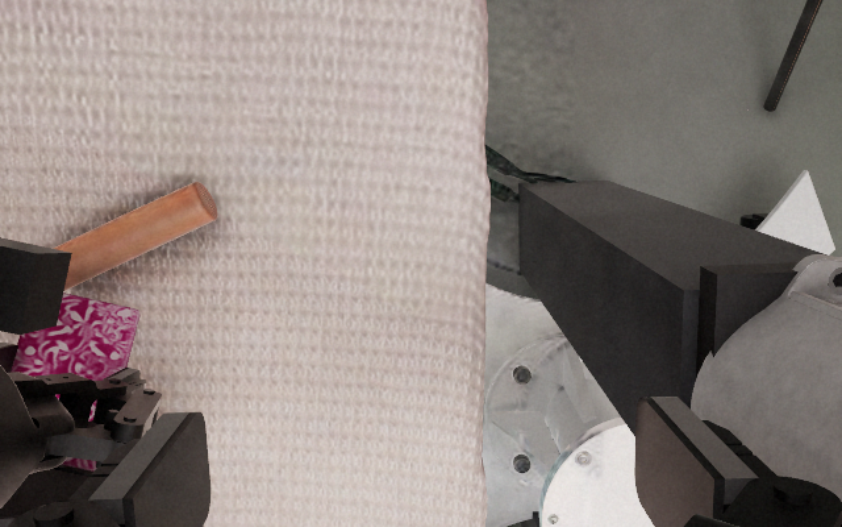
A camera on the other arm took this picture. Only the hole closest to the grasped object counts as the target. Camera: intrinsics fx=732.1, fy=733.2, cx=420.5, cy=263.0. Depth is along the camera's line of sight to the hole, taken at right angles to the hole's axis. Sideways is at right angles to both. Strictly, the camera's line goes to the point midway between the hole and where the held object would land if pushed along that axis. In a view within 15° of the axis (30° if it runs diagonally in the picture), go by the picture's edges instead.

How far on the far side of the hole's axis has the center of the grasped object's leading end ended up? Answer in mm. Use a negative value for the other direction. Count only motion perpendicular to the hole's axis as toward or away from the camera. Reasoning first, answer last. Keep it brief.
Leading end at (44, 462), hole at (43, 465)
Gap along the axis ≈ 2.0 mm
Pushed straight in, it lands at (43, 466)
Its miss has a component of 0.7 px toward the camera
Scale that way ≈ 1.02 px/mm
Offset = 0.7 / 1.02 = 0.7 mm
So: -0.7
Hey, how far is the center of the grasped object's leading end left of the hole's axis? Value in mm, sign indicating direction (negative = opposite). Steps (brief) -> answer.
Leading end at (44, 462), hole at (43, 465)
Gap along the axis ≈ 2.0 mm
Pushed straight in, it lands at (43, 466)
Its miss has a component of 0.3 px right
Scale that way ≈ 2.16 px/mm
Offset = 0.3 / 2.16 = 0.1 mm
So: -0.1
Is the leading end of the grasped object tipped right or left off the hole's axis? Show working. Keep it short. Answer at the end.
Leading end at (44, 462)
50 mm back along its center line: (70, 366)
If it were straight, that would be at (59, 372)
The difference has a component of 10.3 px right
At about 2.15 px/mm, that's 10.3 / 2.15 = 4.8 mm
Its tail end leans asin(4.8 / 50) = 6° that way, so its leading end points left
So: left
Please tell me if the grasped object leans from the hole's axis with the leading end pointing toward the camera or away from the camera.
toward
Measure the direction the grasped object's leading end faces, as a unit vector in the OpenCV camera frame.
[-0.19, 0.97, -0.16]
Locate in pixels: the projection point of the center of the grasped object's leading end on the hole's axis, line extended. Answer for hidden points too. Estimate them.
(44, 461)
